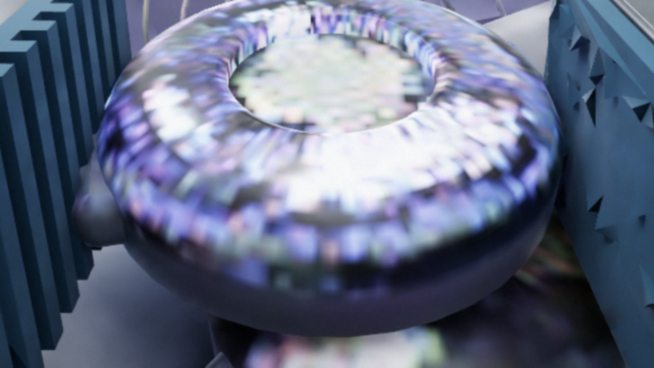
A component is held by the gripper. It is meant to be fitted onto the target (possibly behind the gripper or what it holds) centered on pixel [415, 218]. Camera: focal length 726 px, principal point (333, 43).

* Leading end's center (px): (330, 161)
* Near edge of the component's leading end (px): (322, 350)
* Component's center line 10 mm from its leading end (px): (331, 82)
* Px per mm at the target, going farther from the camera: 6.0
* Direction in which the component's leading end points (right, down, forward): [-0.01, 0.86, 0.52]
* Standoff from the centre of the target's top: 6 mm
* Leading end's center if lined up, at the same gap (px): (414, 170)
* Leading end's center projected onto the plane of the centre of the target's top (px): (333, 208)

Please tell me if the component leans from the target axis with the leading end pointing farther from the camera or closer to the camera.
Farther

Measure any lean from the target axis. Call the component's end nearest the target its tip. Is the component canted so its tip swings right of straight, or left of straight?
Left

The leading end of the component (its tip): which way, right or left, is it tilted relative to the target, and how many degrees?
Left, 4°

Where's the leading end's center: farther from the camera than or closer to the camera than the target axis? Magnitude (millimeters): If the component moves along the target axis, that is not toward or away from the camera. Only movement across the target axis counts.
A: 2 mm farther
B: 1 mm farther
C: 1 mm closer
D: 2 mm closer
A
